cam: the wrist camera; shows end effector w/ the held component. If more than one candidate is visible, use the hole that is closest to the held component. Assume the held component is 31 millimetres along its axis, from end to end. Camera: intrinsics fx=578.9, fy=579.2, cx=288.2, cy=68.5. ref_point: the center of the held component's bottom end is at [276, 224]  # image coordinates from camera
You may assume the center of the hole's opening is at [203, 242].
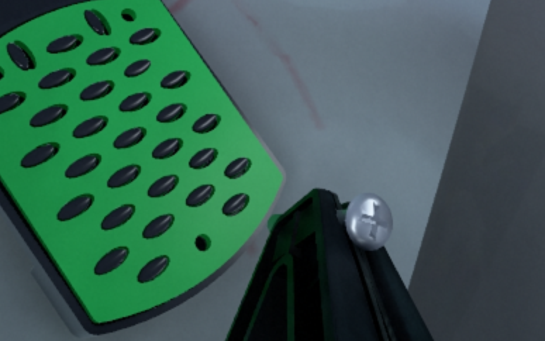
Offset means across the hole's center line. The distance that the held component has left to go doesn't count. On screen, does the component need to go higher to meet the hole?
Yes
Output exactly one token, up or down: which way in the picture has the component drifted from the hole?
down
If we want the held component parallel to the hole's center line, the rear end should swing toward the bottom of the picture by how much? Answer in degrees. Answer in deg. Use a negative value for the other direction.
-9.2
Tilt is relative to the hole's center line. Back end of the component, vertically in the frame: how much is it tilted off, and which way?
9.2°, down
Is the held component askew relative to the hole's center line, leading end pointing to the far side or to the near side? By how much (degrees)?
Far side, 3.8 deg
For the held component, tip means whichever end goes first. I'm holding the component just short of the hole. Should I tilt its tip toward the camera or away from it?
Toward the camera.
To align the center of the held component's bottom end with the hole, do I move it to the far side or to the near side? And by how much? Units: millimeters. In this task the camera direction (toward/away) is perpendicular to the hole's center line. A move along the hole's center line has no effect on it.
Far side, 4 mm
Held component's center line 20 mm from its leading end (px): [333, 222]
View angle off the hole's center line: 21.4 deg
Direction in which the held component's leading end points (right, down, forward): [-0.46, 0.24, 0.85]
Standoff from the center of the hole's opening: 47 mm
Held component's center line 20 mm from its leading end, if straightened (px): [332, 200]
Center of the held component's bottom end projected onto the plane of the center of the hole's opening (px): [193, 261]
